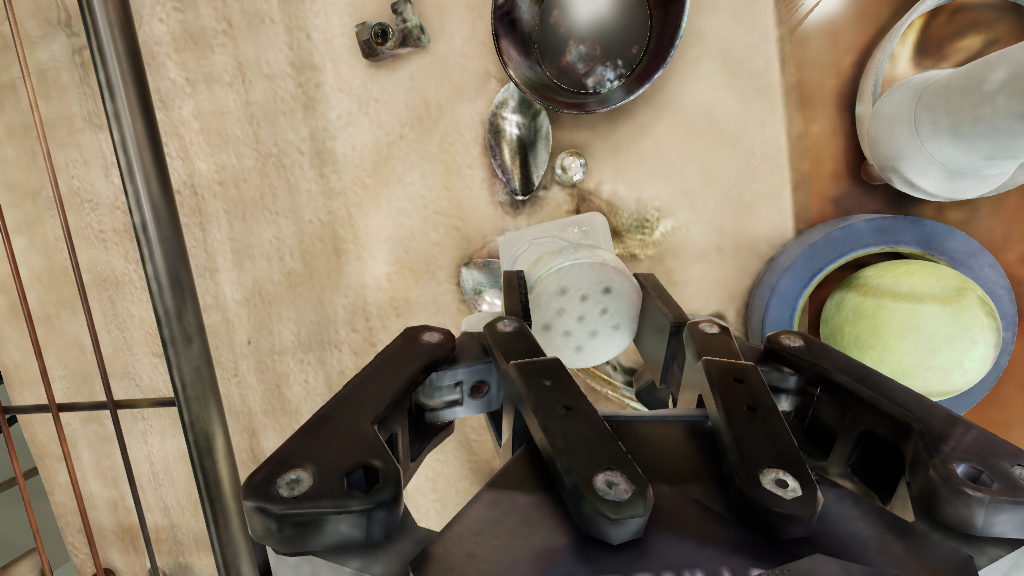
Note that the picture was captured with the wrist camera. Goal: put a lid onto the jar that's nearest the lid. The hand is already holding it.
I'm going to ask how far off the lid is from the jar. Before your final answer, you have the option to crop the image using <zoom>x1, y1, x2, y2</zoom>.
<zoom>400, 140, 690, 430</zoom>
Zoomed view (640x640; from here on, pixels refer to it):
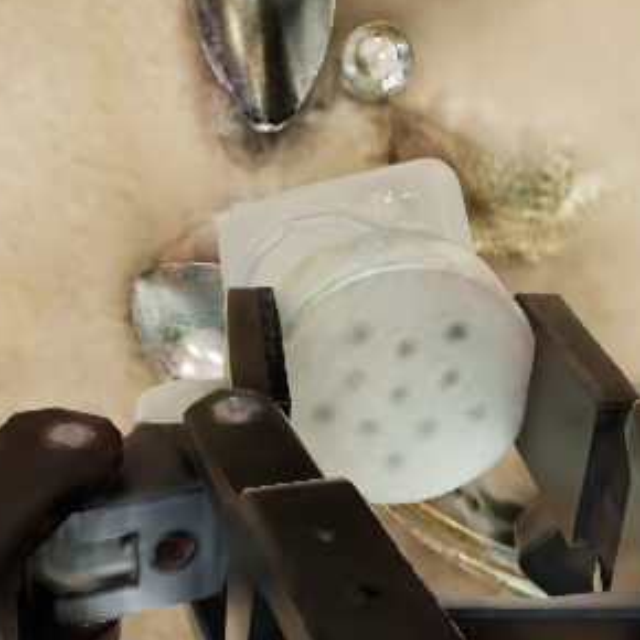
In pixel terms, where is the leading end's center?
[383, 345]
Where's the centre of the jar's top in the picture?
[325, 319]
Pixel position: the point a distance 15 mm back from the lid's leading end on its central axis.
[400, 388]
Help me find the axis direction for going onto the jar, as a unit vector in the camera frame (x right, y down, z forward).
[0.21, -0.18, 0.96]
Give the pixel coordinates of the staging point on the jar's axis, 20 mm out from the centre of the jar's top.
[305, 342]
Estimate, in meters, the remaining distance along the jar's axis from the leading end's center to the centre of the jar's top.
Can't tell exactly from nearly end-on: about 0.0020 to 0.0210 m. A look from the side would help.
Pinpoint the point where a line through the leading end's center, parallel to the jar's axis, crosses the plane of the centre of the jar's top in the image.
[388, 333]
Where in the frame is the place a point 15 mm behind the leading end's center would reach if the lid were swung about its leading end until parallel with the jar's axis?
[373, 366]
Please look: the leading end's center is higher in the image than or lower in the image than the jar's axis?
lower
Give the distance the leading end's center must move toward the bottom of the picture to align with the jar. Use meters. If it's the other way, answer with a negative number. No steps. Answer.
-0.0021
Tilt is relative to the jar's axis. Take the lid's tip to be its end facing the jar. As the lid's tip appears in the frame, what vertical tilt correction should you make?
Tip tilted down
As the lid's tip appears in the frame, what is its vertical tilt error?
Tip tilted up
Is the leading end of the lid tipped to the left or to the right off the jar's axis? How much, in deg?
left, 15°
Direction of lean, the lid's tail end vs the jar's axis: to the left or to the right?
right
